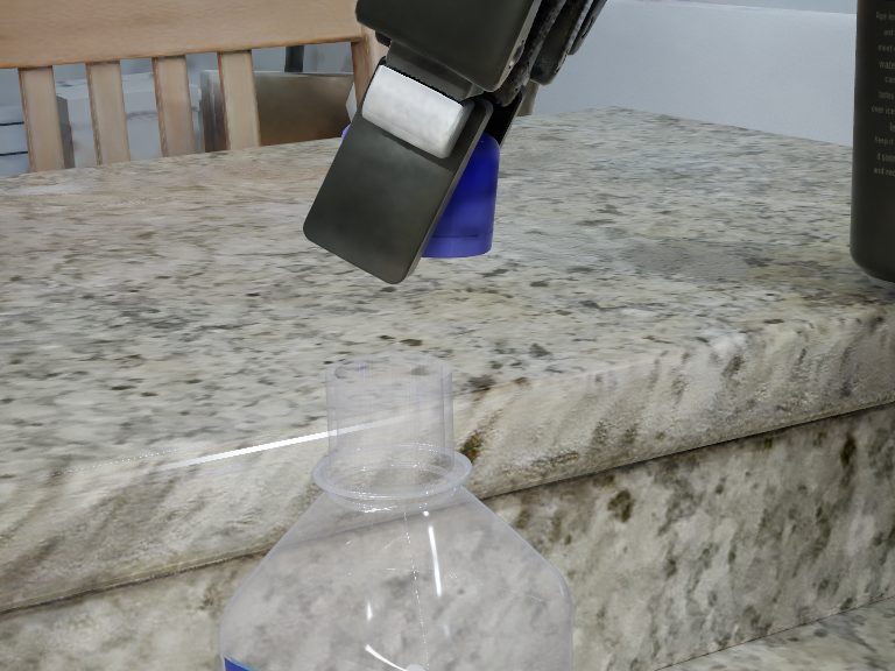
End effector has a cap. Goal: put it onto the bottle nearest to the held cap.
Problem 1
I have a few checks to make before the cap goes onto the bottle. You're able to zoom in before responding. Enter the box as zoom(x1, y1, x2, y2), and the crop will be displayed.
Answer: zoom(210, 180, 570, 540)
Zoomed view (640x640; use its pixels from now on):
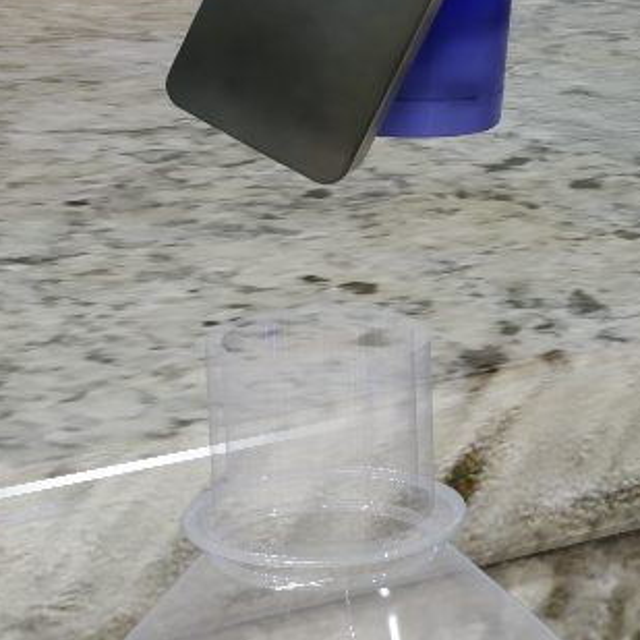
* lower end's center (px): (358, 107)
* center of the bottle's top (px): (317, 337)
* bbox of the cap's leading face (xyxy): [217, 77, 500, 139]
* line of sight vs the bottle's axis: 74 deg
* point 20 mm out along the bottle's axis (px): (310, 163)
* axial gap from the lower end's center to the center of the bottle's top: 26.2 mm
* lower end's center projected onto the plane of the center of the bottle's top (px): (366, 336)
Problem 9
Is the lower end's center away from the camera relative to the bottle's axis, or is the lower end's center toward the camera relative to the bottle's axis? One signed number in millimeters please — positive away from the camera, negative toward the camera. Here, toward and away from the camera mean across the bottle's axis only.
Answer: -0.3
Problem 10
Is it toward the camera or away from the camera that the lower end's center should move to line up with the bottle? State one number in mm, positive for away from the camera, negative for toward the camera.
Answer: 0.3
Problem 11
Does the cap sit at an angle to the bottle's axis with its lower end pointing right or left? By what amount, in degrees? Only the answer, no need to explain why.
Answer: left, 7 deg
